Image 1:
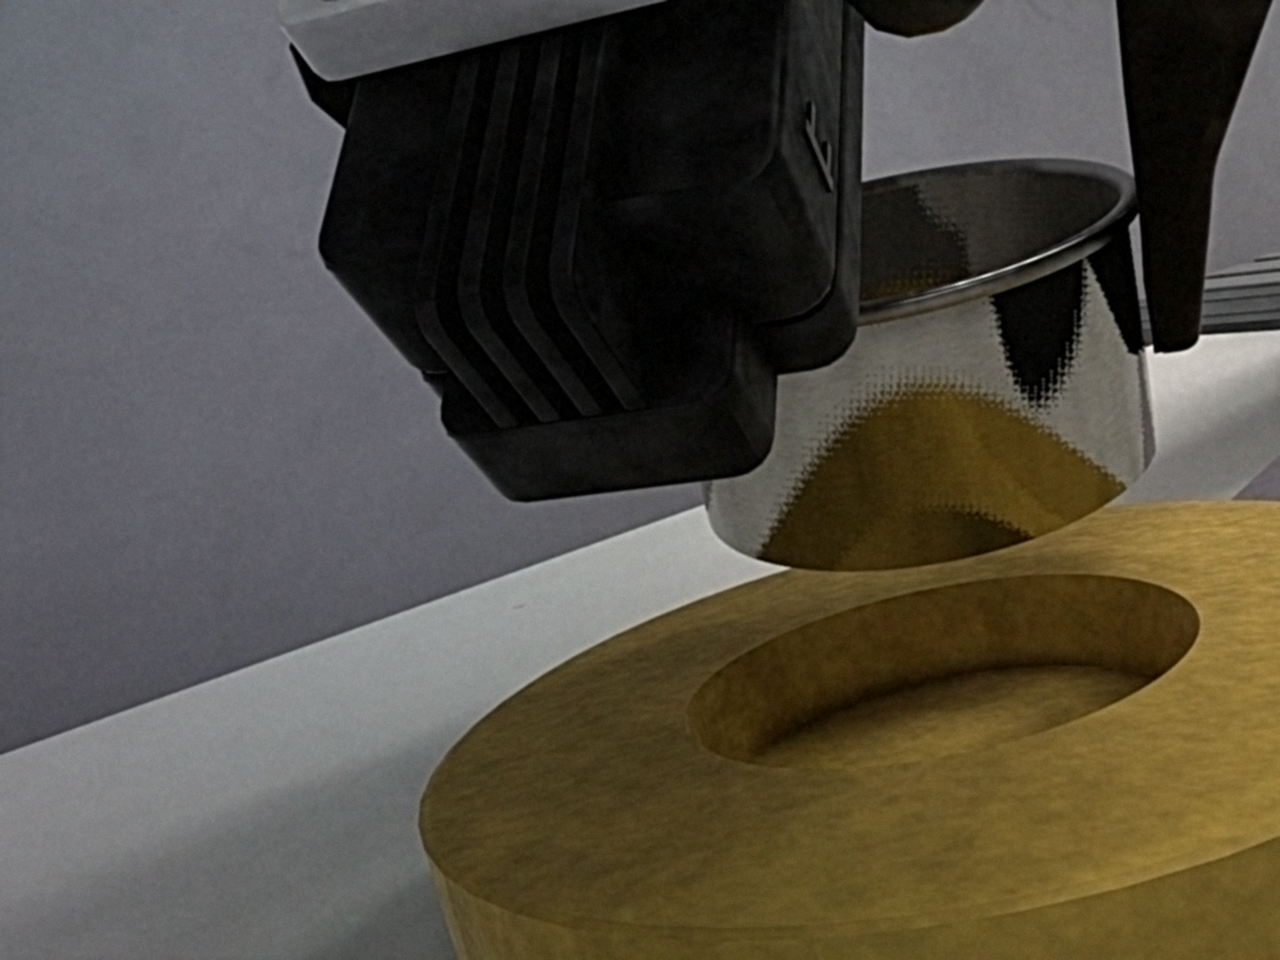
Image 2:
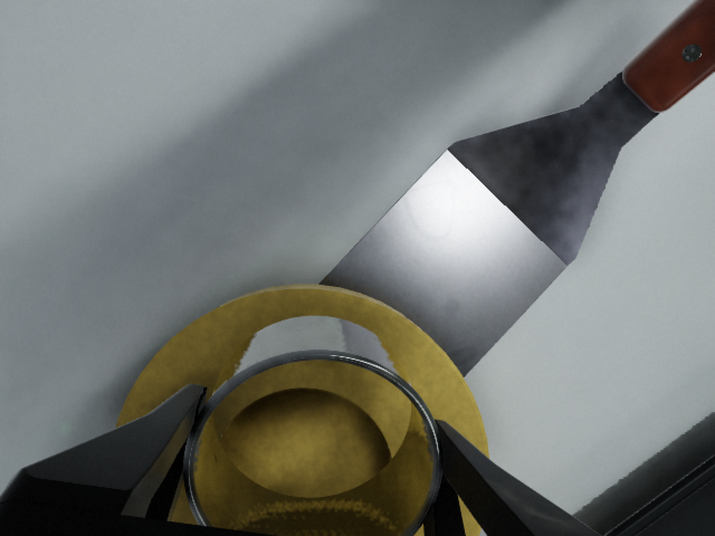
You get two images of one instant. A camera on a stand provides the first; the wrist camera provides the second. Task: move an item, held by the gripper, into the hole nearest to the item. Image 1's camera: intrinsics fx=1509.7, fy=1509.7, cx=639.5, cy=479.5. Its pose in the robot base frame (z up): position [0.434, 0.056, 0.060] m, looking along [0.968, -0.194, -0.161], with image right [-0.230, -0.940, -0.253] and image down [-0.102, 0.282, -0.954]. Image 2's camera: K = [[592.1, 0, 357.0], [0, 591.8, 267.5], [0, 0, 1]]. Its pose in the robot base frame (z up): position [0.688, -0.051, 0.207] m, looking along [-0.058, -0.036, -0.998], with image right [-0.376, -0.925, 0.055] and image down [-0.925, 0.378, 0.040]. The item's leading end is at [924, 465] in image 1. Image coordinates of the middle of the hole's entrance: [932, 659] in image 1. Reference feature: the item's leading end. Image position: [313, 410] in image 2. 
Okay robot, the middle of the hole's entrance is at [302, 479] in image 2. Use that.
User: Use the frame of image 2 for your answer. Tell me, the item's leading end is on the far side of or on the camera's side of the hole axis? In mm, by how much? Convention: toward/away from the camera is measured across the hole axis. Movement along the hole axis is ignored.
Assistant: camera's side, 31 mm
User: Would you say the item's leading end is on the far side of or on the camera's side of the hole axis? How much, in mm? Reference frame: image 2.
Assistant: camera's side, 31 mm
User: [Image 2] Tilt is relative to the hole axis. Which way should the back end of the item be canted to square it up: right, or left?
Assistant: It should be canted left.
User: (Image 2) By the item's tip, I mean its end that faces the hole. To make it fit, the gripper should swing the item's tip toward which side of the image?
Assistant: Right
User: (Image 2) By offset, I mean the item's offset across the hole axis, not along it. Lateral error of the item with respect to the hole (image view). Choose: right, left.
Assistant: Right
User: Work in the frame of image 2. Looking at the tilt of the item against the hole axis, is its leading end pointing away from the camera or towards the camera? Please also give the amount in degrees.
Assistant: towards, 11°
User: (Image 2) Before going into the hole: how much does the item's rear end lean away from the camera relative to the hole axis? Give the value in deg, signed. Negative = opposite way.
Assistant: +11
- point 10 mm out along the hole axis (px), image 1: [915, 587]
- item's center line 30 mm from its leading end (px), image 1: [885, 271]
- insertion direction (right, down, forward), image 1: [0.25, 0.95, 0.16]
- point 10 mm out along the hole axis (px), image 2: [301, 490]
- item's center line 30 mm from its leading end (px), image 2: [315, 461]
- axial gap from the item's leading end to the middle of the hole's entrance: 19 mm
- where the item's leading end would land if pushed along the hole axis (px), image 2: [314, 395]
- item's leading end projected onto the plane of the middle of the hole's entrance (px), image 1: [952, 589]
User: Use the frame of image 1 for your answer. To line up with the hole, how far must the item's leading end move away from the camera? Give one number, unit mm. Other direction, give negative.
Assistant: -30
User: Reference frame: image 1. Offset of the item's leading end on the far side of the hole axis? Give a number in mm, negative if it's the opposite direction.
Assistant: +30
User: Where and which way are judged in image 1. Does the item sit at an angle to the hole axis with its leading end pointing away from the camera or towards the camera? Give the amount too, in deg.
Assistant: away, 11°
